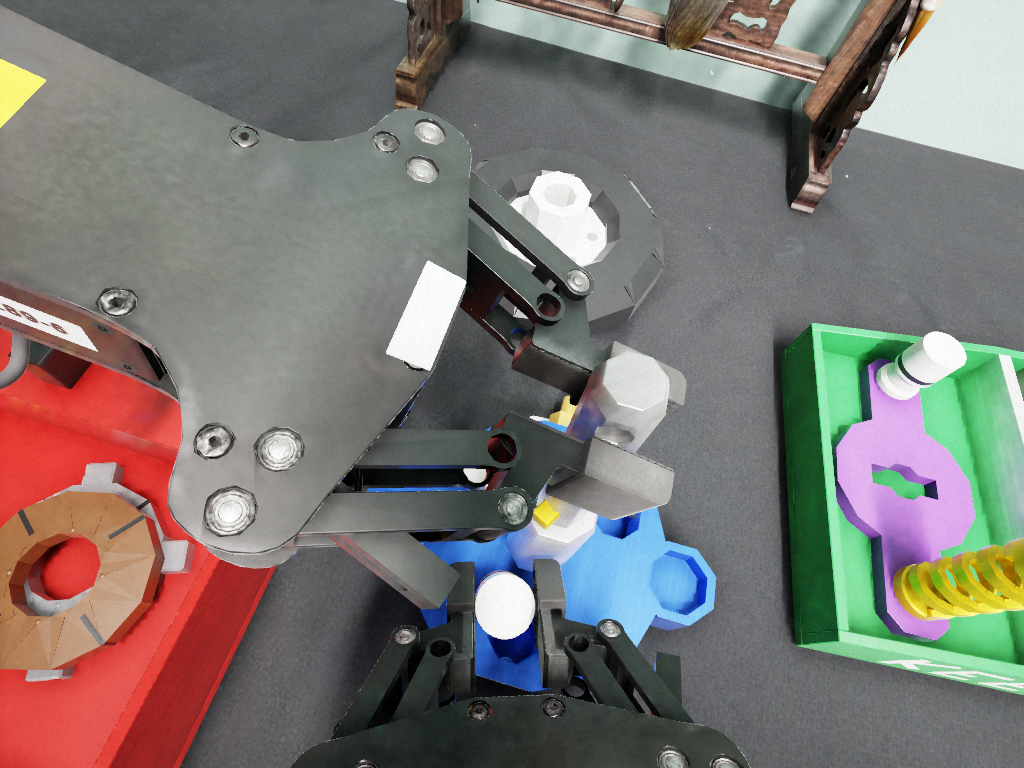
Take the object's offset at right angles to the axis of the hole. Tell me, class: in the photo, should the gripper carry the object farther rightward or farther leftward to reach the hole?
It should carry it farther rightward.

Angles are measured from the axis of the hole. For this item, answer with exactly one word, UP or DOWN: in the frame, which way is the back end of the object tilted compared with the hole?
DOWN

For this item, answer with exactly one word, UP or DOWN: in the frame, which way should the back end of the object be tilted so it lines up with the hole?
UP

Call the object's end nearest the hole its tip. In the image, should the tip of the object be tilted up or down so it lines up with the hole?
down

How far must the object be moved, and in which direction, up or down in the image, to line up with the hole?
11 mm down

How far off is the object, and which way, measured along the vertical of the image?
11 mm toward the top

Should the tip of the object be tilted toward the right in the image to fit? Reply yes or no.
no
